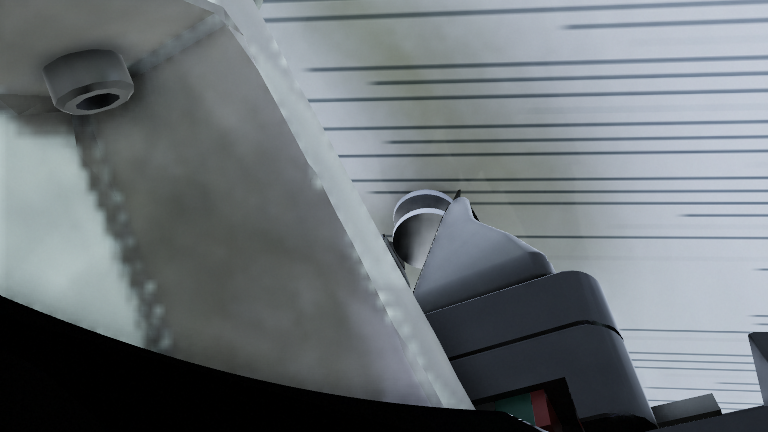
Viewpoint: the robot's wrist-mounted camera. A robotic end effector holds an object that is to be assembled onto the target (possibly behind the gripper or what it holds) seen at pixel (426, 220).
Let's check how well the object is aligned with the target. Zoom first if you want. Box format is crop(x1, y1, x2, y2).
crop(350, 160, 480, 290)
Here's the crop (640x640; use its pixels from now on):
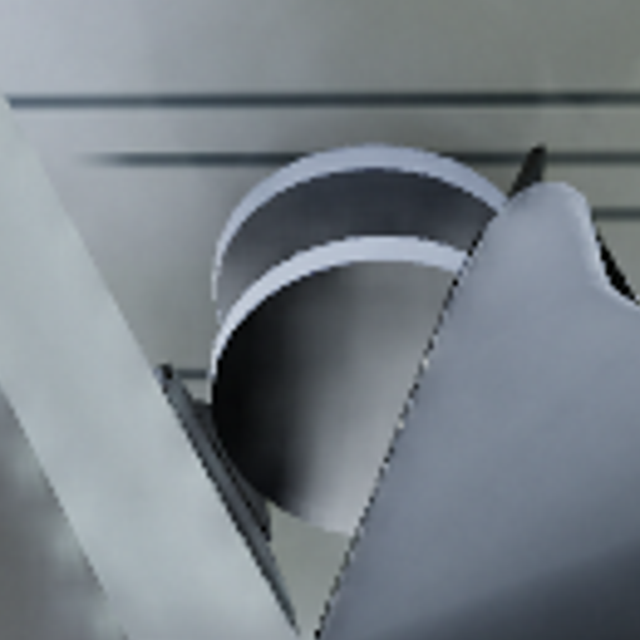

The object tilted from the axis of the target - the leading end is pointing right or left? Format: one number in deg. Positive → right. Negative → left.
-0.5

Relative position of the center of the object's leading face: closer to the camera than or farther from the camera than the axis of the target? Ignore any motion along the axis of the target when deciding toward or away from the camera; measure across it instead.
closer

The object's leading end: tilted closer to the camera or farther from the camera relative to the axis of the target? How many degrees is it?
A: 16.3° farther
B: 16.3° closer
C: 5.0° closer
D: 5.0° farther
D

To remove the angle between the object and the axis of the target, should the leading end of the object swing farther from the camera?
no

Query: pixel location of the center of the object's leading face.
(384,371)

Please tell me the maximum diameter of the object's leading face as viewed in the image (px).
343 px

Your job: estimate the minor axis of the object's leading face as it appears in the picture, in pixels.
276 px

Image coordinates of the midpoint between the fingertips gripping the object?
(382,365)

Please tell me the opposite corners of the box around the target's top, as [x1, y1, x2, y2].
[214, 166, 539, 418]

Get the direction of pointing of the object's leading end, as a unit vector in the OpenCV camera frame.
[0.07, -0.56, 0.83]

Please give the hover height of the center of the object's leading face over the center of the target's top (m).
0.0097 m

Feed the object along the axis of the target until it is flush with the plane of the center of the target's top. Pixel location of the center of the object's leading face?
(386,266)
